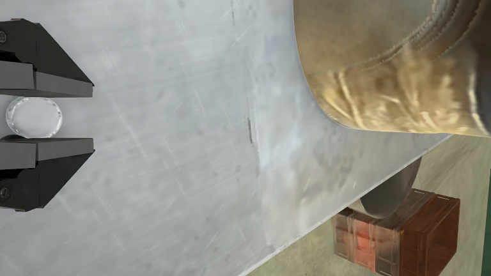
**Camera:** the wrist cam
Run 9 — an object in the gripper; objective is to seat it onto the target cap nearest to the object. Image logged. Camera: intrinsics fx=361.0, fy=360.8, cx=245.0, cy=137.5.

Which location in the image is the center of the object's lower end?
(37, 117)
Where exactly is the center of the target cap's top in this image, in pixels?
(32, 116)
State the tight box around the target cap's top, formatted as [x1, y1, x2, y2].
[6, 95, 55, 138]
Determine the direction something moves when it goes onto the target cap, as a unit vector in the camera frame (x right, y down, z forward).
[-0.68, -0.14, 0.72]
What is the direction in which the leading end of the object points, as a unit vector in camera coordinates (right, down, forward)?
[-0.43, -0.08, 0.90]
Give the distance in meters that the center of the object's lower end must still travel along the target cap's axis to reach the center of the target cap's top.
Hard to tell from nearly end-on: about 0.0020 to 0.0220 m. A look from the side would settle it.
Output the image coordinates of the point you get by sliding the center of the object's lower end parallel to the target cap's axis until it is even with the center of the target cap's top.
(34, 116)
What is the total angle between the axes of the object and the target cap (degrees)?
18.1°
